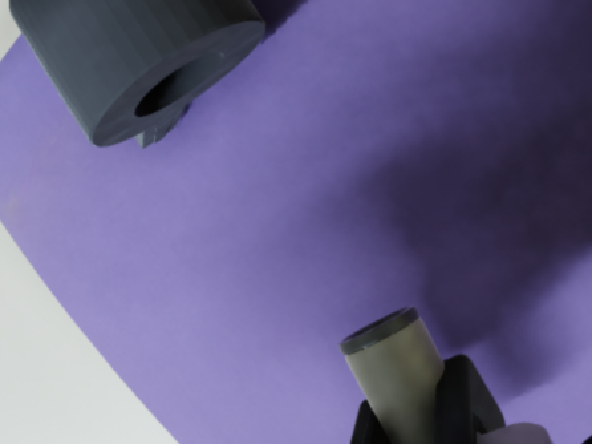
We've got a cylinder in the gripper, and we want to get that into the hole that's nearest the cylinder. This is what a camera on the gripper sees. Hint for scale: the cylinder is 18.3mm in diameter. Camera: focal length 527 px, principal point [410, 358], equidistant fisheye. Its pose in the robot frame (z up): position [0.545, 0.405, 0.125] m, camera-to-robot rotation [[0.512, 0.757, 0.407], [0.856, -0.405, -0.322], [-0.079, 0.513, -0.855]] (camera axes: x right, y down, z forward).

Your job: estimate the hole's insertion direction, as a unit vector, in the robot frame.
[-1.00, 0.00, 0.00]
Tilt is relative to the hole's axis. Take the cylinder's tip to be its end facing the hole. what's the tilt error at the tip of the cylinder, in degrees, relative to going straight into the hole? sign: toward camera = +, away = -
-14.8°
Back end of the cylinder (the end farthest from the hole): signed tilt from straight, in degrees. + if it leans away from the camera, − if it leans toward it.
-14.8°
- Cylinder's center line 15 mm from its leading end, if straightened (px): [412, 377]
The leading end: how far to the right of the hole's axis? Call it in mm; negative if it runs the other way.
5.3
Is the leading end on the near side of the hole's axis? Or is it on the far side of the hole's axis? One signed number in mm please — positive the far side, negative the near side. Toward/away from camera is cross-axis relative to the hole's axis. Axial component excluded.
0.7
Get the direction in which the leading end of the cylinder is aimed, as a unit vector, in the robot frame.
[-0.96, 0.02, -0.28]
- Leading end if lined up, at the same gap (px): [355, 339]
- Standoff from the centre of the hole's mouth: 62.3 mm
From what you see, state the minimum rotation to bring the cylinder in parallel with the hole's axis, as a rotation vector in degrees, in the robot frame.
[0, 17, 1]
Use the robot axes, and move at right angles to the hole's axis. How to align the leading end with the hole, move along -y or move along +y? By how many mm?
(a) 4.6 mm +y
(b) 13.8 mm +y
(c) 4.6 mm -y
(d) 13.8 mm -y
c
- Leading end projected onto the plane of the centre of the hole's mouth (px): [203, 69]
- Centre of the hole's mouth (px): [179, 84]
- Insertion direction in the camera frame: [-0.51, -0.76, -0.41]
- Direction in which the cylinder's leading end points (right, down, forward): [-0.45, -0.88, -0.15]
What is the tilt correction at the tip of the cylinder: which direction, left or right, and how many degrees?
Left, 7.5°
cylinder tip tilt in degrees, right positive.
7.5
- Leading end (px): [375, 323]
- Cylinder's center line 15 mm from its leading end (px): [408, 386]
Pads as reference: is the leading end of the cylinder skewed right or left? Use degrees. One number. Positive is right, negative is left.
0.8
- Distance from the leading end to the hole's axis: 5.4 mm
